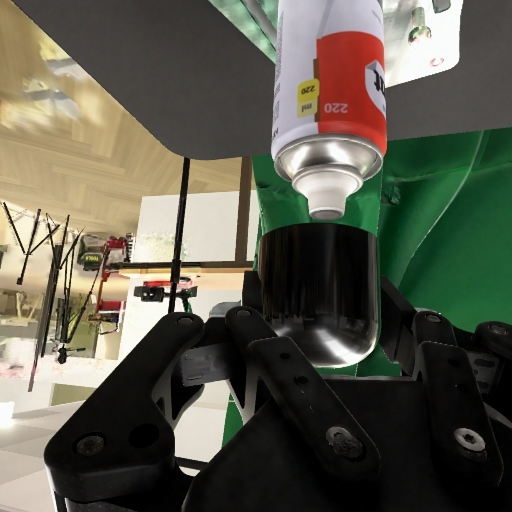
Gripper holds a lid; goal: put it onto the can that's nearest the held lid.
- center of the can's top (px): [326, 215]
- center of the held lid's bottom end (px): [317, 245]
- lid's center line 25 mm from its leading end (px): [316, 299]
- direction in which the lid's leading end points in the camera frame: [0.06, -0.95, 0.31]
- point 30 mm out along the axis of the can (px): [325, 280]
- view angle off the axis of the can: 70.3°
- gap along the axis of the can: 13 mm
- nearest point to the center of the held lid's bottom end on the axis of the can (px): [326, 243]
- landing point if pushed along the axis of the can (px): [317, 218]

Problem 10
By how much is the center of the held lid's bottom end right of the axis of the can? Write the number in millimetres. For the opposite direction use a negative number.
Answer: -4

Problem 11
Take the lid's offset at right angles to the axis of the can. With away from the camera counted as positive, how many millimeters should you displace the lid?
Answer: -3 mm

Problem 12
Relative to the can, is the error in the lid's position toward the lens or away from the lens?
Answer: Away from the lens

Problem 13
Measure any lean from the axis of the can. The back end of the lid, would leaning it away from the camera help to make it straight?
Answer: Yes

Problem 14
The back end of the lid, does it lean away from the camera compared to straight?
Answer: No

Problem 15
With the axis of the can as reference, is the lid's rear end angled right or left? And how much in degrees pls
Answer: 0.4° right
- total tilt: 4.9°
